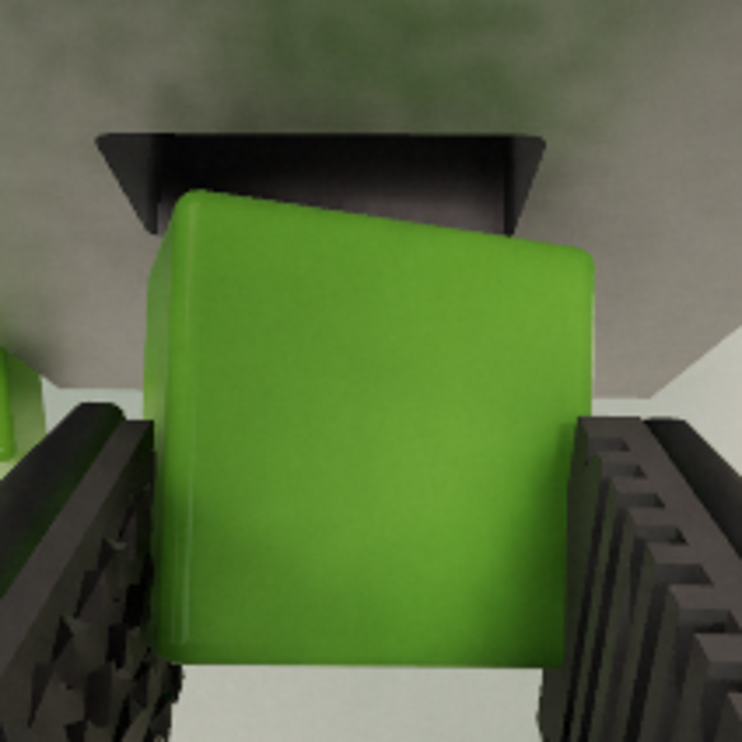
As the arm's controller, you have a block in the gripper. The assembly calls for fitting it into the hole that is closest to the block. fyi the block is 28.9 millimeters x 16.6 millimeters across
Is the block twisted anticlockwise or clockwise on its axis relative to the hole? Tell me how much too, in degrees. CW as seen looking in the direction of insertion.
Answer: clockwise, 19°
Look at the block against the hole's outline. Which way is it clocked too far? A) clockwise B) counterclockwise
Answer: A
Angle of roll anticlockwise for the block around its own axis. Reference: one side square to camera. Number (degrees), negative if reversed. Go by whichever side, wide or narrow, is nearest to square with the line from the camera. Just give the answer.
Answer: -18
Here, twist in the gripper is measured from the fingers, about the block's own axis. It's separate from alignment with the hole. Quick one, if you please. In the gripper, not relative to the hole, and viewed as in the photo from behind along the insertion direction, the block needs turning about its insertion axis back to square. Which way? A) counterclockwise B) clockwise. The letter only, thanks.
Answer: A
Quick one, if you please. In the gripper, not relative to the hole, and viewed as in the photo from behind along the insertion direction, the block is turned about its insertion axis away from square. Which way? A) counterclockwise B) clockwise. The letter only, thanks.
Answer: B
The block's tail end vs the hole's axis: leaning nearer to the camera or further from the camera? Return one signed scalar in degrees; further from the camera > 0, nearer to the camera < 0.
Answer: 1
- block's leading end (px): (362, 255)
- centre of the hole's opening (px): (323, 192)
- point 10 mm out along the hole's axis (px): (319, 327)
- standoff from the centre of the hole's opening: 4.9 mm
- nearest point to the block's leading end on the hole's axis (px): (321, 258)
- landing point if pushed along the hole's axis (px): (364, 189)
